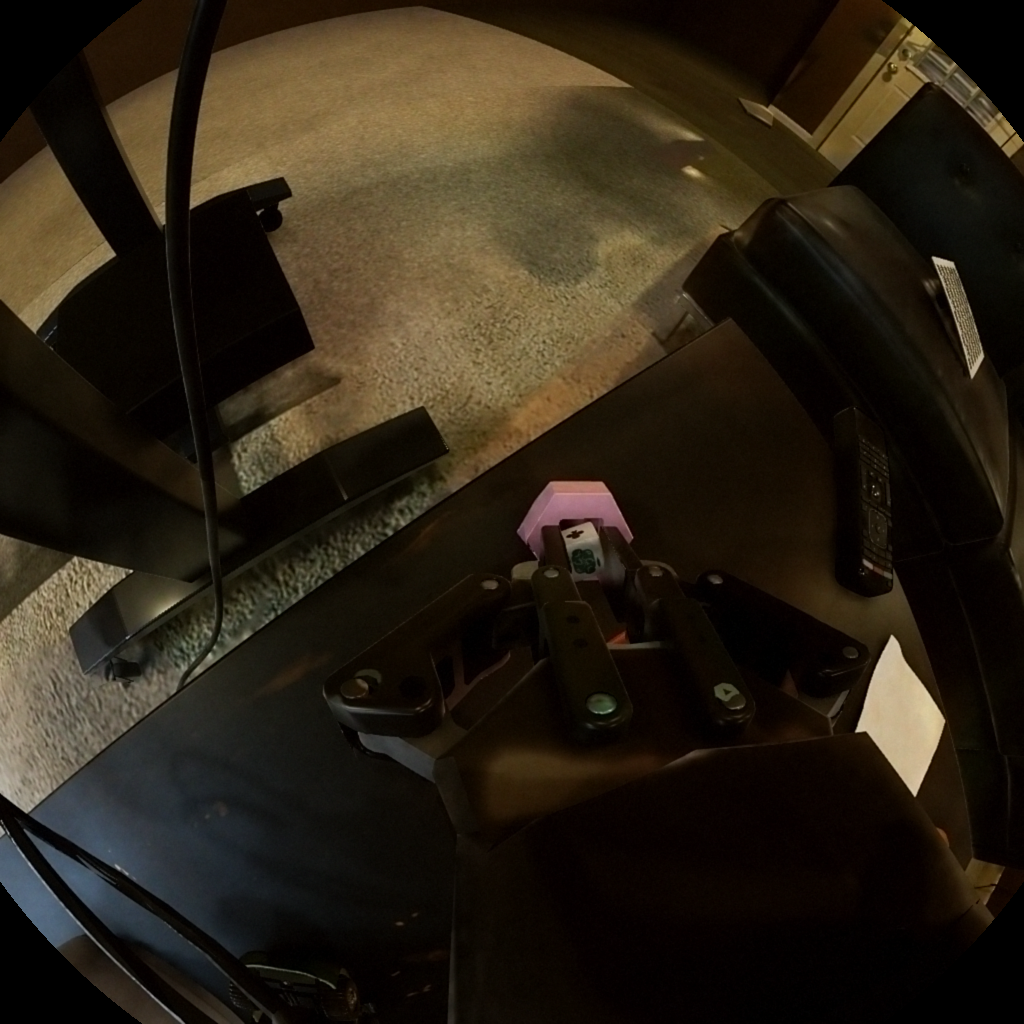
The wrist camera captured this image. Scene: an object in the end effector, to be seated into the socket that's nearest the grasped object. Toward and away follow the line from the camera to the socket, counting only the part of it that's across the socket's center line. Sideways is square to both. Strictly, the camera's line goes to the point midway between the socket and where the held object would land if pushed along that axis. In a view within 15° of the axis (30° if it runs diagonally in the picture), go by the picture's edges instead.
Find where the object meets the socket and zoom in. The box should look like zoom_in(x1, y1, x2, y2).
zoom_in(540, 480, 640, 580)
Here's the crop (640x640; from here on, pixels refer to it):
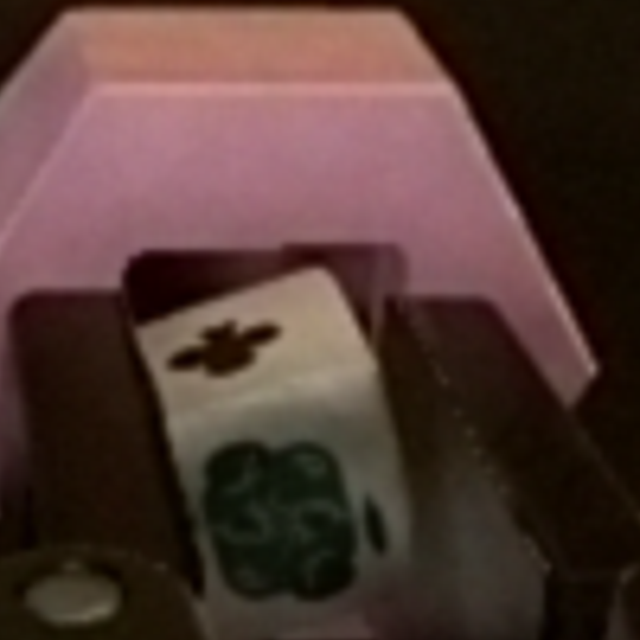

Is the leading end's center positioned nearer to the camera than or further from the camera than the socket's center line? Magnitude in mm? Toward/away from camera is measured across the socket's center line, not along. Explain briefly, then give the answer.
Leading end at (237,408), socket at (260,380)
Gap along the axis ≈ 2.0 mm
Pushed straight in, it lands at (232,396)
Its miss has a component of 4.8 px further from the camera
Scale that way ≈ 14.02 px/mm
Offset = 4.8 / 14.02 = 0.3 mm
Answer: Further, 0.3 mm

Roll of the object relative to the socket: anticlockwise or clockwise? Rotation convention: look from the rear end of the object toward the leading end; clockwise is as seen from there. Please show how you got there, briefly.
Across its leading end, its midline runs from (117,445) to (356,371)
Matched to the socket, that would run from (112,410) to (359,406)
So it's rolled about 18° anticlockwise
Answer: Anticlockwise

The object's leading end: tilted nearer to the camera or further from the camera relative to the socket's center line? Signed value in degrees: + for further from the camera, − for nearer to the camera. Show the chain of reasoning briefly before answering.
Leading end at (237,408)
10 mm back along its center line: (261,478)
If it were straight, that would be at (261,476)
The difference has a component of 2.0 px further from the camera
At about 14.67 px/mm, that's 2.0 / 14.67 = 0.1 mm
Its rear end leans asin(0.1 / 10) = 1° that way, so its leading end points nearer to the camera
Answer: -1
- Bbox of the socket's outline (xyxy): [113, 243, 409, 513]
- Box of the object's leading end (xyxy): [81, 258, 385, 552]
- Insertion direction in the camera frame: [-0.01, -0.34, 0.94]
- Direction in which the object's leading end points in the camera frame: [-0.01, -0.36, 0.93]
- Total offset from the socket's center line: 2.1 mm
